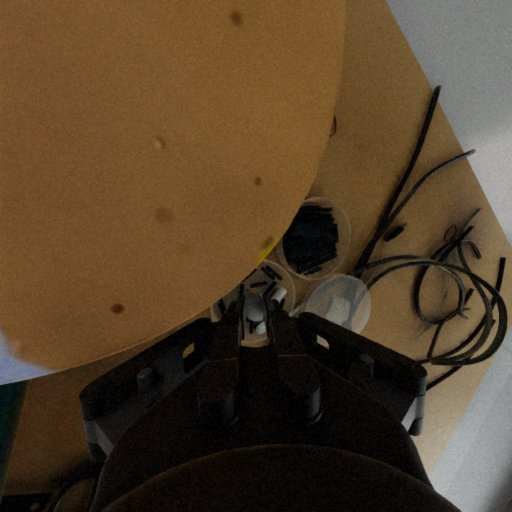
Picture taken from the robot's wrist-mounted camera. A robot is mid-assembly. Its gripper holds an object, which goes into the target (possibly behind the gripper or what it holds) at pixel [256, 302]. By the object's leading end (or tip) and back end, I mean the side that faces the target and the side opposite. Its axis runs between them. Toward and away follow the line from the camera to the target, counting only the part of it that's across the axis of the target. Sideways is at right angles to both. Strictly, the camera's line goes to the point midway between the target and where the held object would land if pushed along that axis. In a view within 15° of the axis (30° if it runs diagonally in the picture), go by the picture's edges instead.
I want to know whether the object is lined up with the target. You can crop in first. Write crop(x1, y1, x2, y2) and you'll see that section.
crop(160, 210, 330, 380)
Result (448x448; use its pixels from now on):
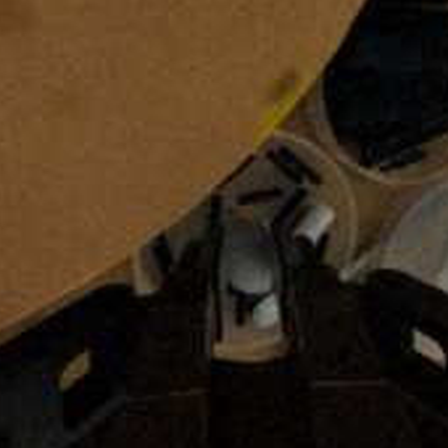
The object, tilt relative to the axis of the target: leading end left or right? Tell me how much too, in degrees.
17° right
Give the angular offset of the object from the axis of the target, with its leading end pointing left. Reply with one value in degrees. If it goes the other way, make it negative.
-17
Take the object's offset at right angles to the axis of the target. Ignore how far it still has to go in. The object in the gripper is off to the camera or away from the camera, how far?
To the camera, 2.9 mm.
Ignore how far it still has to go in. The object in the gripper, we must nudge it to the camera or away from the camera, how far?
Away from the camera, 2.9 mm.
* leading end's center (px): (247, 248)
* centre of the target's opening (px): (254, 245)
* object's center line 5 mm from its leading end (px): (248, 256)
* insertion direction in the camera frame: [-0.31, -0.16, 0.94]
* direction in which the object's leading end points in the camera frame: [-0.04, -0.30, 0.95]
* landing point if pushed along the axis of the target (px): (245, 244)
